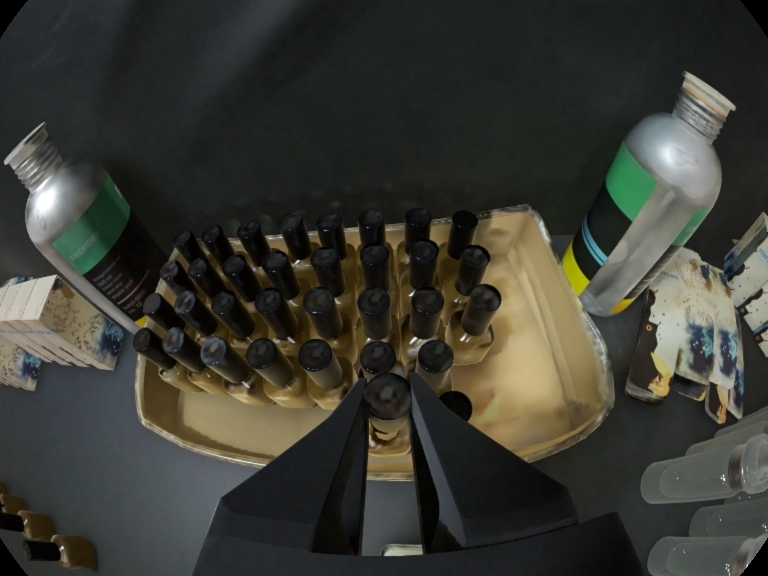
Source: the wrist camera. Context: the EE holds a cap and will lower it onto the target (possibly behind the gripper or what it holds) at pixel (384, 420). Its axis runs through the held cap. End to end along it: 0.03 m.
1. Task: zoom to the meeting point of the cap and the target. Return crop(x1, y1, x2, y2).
crop(330, 380, 430, 480)
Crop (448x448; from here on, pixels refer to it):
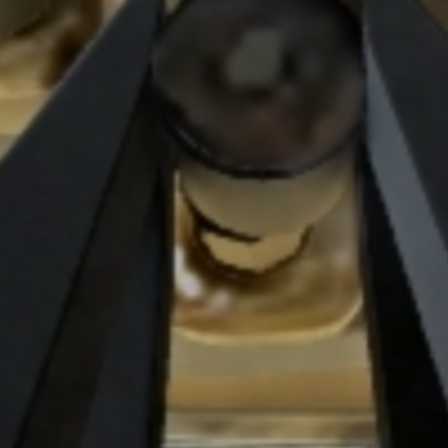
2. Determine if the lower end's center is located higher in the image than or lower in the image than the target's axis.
Higher
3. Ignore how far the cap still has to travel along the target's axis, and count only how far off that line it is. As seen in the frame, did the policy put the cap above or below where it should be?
Above
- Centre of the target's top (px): (242, 181)
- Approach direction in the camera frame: [0.04, 0.55, 0.84]
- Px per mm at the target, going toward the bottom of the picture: 10.6
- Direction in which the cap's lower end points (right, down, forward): [0.02, 0.56, 0.83]
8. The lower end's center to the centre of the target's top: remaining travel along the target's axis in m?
Unclear from nearly end-on: roughly 0.000 to 0.010 m. A look from the side would settle it.
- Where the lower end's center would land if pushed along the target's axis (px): (265, 159)
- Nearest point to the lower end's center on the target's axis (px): (241, 174)
